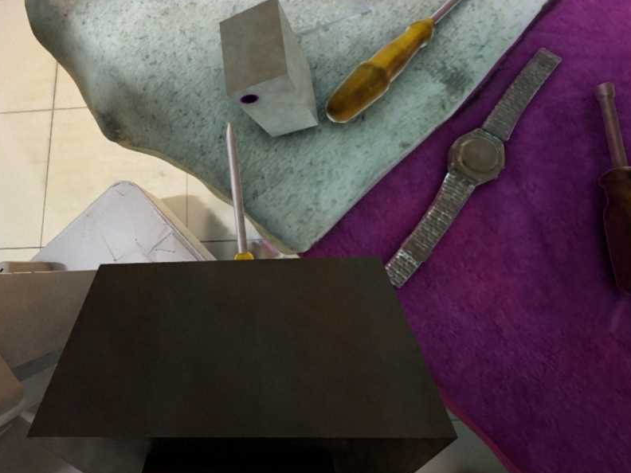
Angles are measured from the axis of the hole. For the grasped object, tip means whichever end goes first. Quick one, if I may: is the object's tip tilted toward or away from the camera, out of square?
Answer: Toward
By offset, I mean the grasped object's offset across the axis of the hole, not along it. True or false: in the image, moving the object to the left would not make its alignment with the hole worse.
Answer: False
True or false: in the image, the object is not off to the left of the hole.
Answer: False
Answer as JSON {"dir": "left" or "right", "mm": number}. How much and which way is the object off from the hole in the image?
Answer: {"dir": "left", "mm": 12}
